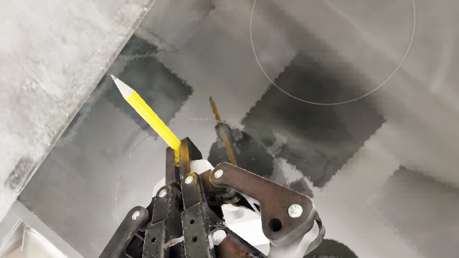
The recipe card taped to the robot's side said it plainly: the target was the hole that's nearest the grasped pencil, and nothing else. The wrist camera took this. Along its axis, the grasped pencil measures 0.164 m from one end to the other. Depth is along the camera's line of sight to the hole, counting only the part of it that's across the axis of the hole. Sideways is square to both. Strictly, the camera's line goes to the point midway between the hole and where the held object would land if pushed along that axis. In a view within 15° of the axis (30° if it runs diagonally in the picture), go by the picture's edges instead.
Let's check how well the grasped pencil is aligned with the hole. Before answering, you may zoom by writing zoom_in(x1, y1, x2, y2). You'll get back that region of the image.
zoom_in(180, 158, 280, 258)
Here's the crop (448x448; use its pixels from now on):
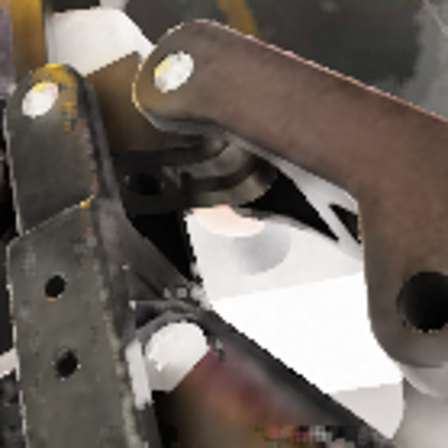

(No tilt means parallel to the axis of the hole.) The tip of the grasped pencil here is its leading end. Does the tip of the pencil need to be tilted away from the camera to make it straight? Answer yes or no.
no

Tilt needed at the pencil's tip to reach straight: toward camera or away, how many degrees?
Toward, 7.5°

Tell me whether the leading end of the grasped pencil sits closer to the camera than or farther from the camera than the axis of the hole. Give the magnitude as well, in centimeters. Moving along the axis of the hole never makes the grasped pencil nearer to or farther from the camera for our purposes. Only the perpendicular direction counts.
farther, 0.24 cm

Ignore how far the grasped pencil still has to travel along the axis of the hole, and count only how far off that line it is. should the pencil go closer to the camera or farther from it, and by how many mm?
closer to the camera, 2.4 mm
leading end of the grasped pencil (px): (246, 226)
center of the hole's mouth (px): (259, 247)
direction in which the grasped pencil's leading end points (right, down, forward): [0.43, 0.64, 0.64]
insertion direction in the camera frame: [0.44, 0.73, 0.52]
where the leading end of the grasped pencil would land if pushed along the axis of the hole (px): (256, 239)
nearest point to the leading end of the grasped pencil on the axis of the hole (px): (249, 234)
